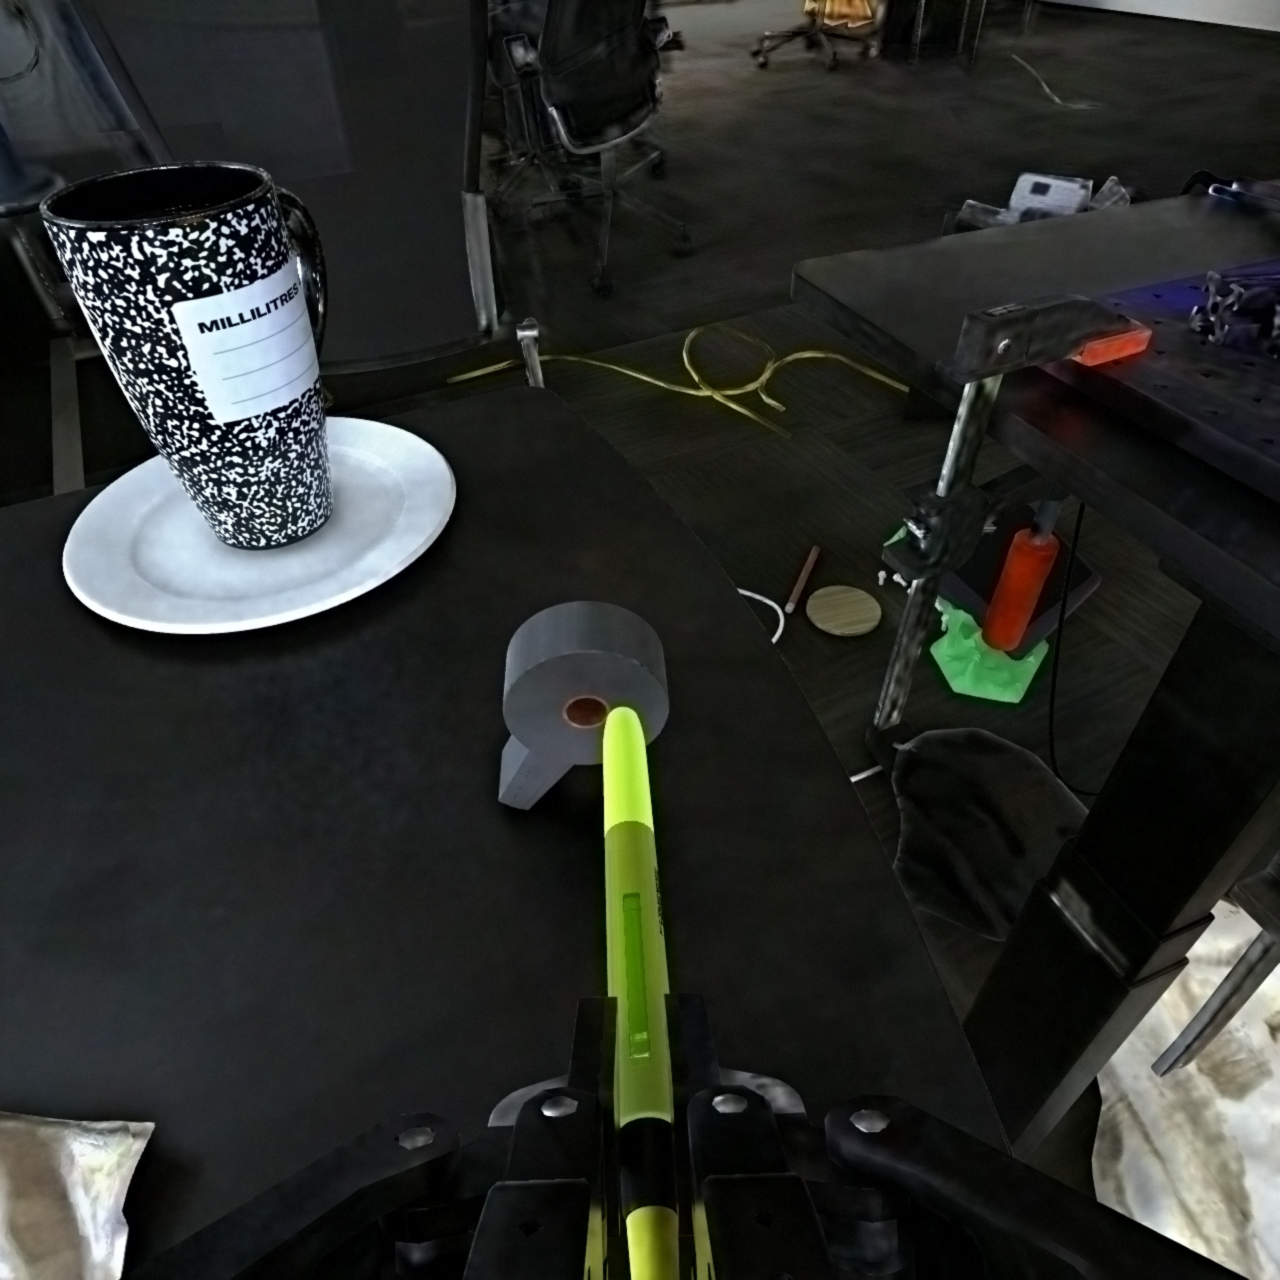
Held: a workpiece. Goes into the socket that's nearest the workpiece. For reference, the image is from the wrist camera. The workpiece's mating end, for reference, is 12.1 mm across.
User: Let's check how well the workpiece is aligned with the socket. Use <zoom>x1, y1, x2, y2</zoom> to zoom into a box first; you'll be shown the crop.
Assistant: <zoom>470, 610, 740, 880</zoom>
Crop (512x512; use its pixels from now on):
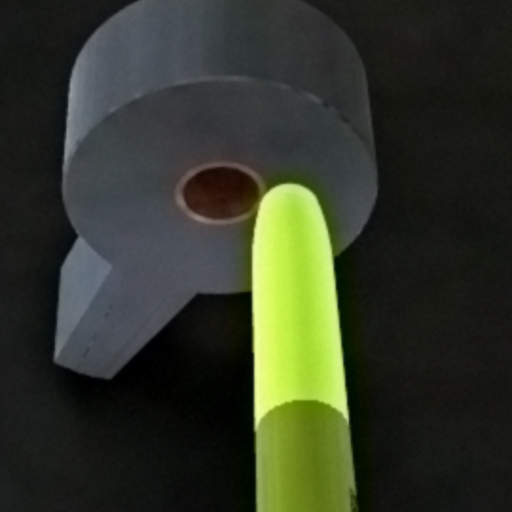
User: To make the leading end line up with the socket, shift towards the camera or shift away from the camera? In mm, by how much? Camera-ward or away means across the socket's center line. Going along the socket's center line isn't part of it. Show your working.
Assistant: Leading end at [289, 203], socket at [221, 193]
Gap along the axis ≈ 17.8 mm
Pushed straight in, it lands at [284, 124]
Its miss has a component of 66.6 px towards the camera
Scale that way ≈ 4.16 px/mm
Offset = 66.6 / 4.16 = 16.0 mm
=> away, 16.0 mm
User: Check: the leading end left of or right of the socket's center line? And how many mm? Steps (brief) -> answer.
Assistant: Leading end at [289, 203], socket at [221, 193]
Gap along the axis ≈ 17.8 mm
Pushed straight in, it lands at [284, 124]
Its miss has a component of 65.9 px right
Scale that way ≈ 5.94 px/mm
Offset = 65.9 / 5.94 = 11.1 mm
=> right, 11.1 mm
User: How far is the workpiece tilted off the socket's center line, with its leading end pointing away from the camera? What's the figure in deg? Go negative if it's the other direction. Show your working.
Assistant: If it were straight, the workpiece would be seen about 47° from end-on
It's seen about 36° from end-on
Its tail end leans 47 - 36 = 11° towards the camera, so its leading end points away from the camera
=> 11
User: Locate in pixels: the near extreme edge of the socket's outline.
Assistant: [219, 166]
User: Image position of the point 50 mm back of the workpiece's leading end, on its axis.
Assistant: [301, 429]
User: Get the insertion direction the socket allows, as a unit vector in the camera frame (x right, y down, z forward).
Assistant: [-0.06, -0.67, 0.74]
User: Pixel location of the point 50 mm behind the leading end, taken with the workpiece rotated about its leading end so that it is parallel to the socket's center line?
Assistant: [305, 476]
